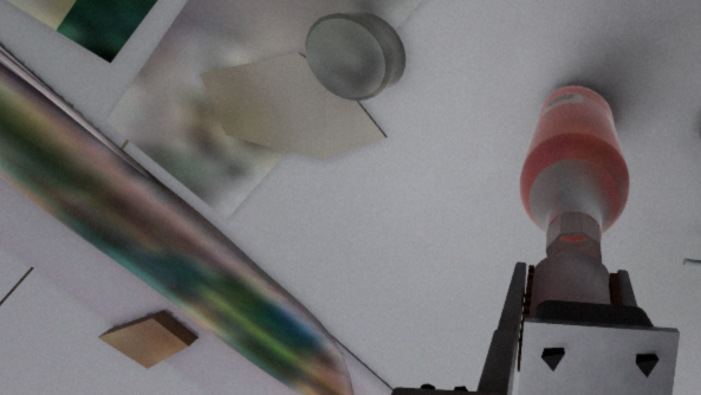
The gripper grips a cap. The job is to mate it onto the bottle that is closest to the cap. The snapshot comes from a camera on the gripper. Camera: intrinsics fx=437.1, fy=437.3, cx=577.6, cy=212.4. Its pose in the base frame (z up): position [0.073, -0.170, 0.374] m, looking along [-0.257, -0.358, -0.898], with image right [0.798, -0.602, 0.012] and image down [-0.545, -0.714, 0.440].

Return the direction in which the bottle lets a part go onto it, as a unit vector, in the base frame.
[0.00, 0.00, -1.00]

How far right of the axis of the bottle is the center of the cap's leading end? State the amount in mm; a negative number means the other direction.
-1.5

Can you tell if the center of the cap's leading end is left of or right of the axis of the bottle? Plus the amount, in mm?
Left, 1.5 mm

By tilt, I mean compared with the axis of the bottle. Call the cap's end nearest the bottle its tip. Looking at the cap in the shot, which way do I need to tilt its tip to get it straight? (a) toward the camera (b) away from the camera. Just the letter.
b

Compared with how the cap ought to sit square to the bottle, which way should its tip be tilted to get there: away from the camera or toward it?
Away from the camera

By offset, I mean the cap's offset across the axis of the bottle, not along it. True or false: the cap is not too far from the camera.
False

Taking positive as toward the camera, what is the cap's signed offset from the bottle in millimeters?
-2.8 mm

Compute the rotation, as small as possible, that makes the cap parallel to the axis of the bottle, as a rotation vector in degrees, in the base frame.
[-6, 5, 0]

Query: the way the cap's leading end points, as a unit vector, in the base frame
[0.08, 0.10, -0.99]

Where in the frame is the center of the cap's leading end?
(570, 283)

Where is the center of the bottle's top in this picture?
(574, 256)

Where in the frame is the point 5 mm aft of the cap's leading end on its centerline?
(570, 292)

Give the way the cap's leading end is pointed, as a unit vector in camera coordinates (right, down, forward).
[-0.01, -0.56, 0.83]

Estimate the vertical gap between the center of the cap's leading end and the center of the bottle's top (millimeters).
15.3 mm

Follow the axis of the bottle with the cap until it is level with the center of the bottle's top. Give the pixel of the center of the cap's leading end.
(570, 262)
